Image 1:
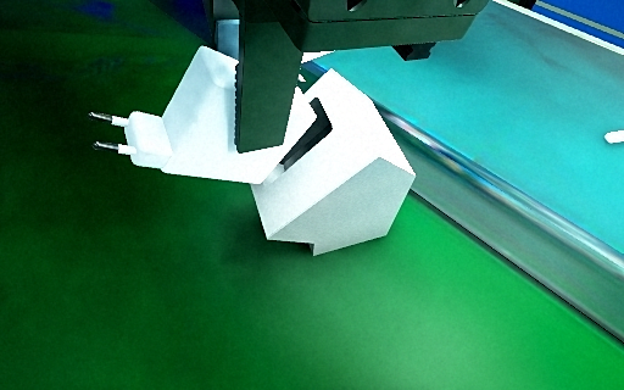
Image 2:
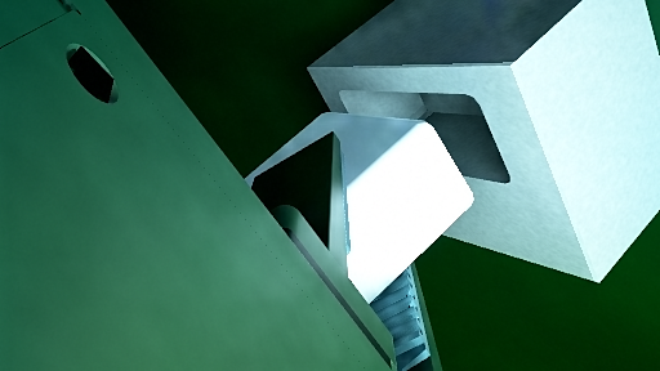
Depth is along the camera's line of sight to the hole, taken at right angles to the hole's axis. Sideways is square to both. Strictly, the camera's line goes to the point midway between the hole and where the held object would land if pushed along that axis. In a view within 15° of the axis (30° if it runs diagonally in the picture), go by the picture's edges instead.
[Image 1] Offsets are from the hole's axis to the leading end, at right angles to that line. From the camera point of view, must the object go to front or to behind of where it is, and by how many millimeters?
To front, 0.6 mm

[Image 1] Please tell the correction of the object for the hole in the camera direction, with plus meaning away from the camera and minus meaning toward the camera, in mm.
-0.6 mm

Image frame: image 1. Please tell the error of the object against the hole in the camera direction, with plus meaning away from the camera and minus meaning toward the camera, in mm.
+0.6 mm

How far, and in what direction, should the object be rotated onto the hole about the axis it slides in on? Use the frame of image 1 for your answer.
5 degrees clockwise

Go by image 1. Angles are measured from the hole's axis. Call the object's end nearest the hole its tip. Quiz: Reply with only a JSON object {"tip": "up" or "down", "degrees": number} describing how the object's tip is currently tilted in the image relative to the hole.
{"tip": "up", "degrees": 6}

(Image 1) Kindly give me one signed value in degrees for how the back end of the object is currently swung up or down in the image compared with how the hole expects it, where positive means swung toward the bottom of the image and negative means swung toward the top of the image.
+6°

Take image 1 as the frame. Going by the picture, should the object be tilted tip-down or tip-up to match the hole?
tip-down
